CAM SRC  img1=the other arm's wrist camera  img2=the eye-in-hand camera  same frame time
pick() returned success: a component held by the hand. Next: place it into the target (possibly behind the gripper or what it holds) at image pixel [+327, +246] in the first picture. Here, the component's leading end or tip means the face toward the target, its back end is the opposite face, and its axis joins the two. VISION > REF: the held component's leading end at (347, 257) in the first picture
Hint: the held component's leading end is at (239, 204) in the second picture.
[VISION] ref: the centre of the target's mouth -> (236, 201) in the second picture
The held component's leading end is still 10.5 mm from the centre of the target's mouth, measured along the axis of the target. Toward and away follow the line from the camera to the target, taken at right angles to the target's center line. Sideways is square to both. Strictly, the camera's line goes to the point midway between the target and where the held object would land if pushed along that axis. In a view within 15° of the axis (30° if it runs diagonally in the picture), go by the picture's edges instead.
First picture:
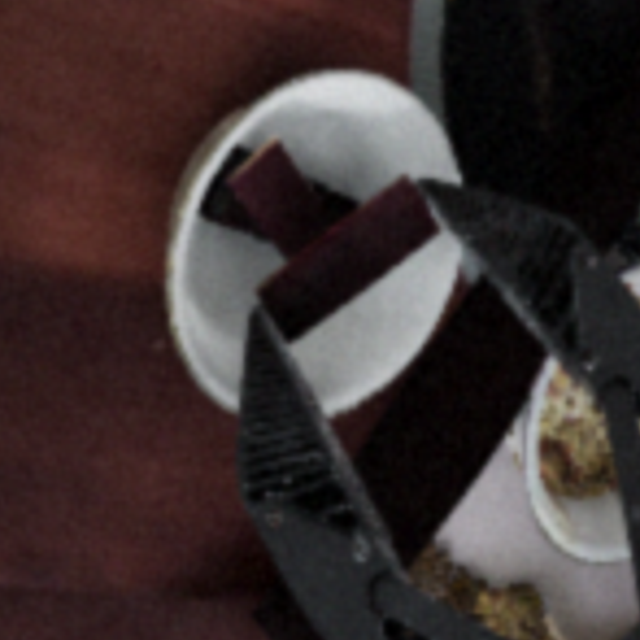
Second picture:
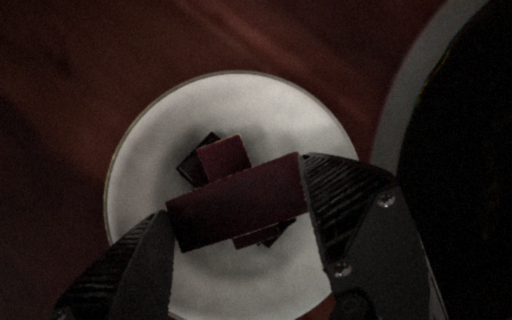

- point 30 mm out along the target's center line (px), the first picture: (381, 280)
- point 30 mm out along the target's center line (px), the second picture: (238, 206)
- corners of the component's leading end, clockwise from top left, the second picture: (164, 200), (298, 150), (319, 208), (184, 254)
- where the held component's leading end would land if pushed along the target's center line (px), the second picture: (238, 202)
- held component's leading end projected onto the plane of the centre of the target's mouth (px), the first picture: (329, 246)
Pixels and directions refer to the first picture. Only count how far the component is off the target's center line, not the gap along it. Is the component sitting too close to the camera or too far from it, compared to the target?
Too far
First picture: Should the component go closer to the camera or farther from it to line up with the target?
Closer
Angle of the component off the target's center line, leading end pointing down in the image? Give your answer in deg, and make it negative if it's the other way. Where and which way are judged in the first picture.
-14
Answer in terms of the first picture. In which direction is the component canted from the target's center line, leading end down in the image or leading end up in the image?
up
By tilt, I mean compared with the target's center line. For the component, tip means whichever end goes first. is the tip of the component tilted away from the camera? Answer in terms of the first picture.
yes
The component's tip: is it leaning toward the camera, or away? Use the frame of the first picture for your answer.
away
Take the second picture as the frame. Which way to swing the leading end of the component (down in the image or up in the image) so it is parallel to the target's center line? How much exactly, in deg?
down, 5 degrees
